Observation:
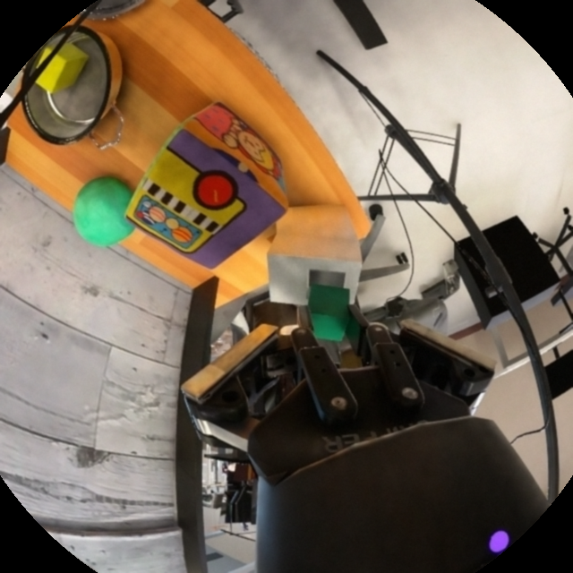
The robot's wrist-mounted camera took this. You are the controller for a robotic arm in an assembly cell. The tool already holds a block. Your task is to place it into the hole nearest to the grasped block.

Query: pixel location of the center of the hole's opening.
(326, 286)
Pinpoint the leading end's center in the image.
(328, 298)
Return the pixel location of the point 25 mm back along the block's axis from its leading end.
(325, 323)
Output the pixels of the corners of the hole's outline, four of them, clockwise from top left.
(307, 268), (348, 272), (343, 302), (306, 299)
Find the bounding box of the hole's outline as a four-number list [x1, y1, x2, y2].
[306, 268, 348, 302]
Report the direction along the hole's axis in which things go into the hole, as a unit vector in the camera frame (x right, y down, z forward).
[0.18, -0.61, 0.77]
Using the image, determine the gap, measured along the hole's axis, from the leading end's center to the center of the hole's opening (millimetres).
4 mm
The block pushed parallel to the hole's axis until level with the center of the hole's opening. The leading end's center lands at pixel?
(328, 295)
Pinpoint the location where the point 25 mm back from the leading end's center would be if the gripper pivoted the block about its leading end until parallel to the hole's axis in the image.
(326, 321)
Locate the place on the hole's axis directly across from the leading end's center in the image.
(326, 289)
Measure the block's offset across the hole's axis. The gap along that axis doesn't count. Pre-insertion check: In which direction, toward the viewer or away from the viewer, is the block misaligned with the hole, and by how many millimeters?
Away from the viewer, 9 mm
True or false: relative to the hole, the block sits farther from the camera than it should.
True
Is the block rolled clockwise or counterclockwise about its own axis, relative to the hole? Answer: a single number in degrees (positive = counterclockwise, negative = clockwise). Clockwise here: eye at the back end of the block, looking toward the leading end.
-3
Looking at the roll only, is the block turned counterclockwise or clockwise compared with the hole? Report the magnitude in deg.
Clockwise, 3°
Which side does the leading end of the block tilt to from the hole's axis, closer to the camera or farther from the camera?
Closer
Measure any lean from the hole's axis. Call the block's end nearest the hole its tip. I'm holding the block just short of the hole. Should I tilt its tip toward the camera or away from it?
Away from the camera.
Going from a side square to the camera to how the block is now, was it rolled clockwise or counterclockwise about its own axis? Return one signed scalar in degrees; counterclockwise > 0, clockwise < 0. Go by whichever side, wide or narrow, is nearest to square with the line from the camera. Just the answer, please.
-4
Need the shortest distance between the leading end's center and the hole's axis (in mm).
9 mm
